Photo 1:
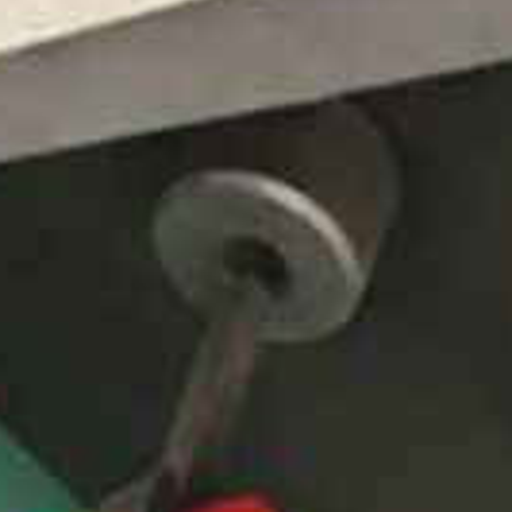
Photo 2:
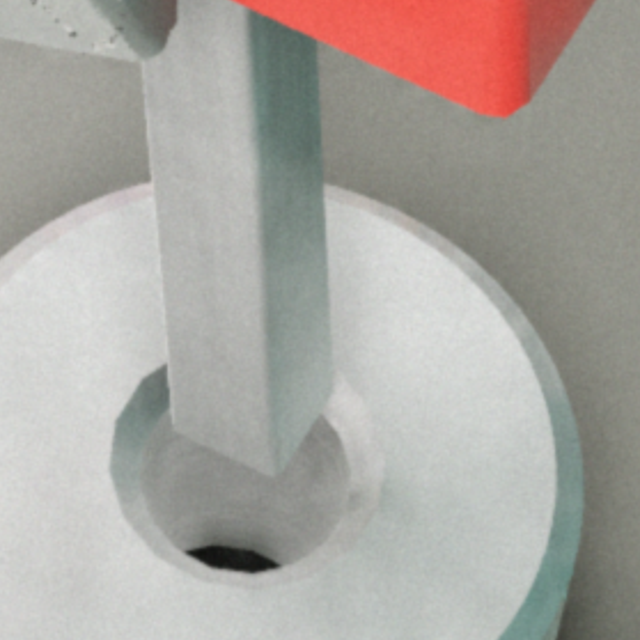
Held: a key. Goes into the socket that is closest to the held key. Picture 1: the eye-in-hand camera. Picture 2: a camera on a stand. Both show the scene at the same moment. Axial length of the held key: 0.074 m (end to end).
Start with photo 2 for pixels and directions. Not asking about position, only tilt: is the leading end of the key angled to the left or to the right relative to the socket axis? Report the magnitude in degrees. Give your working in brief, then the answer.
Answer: Leading end at [253, 411]
30 mm back along its center line: [236, 158]
If it were straight, that would be at [285, 198]
The difference has a component of 54.3 px to the left
At about 16.58 px/mm, that's 54.3 / 16.58 = 3.3 mm
Its back end leans asin(3.3 / 30) = 6° that way, so its leading end points to the right
Final answer: 6° right

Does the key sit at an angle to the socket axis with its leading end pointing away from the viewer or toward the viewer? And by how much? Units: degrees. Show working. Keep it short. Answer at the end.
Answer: If it were straight, the key would be seen about 26° from end-on
It's seen about 31° from end-on
Its back end leans 31 - 26 = 5° away from the viewer, so its leading end points toward the viewer
Final answer: 5° toward

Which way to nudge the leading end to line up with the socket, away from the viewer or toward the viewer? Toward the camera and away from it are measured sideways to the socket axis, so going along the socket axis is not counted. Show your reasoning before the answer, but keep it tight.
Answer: Photo 2: leading end at [253, 411], socket at [247, 463]
Photo 1: leading end at [248, 290], socket at [250, 269]
Let g be the gap along the axis, d the offset away from photo 2's camera, and s the offset to the right in photo 2
s ≈ -0.1 mm
In photo 2 it looks 3.4 mm out along the axis: 0.43 g + 0.9 d = 3.4
In photo 1 it looks 3.7 mm out along the axis: 0.76 g + 0.17 d + 0.63 s = 3.7
Solving: g = 4.6 mm, d = 1.6 mm
Final answer: toward
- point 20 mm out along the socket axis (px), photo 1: [213, 342]
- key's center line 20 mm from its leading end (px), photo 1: [224, 365]
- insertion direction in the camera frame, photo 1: [0.34, -0.78, 0.52]
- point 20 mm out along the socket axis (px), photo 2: [267, 327]
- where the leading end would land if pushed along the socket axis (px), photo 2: [248, 441]
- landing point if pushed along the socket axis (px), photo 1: [256, 273]
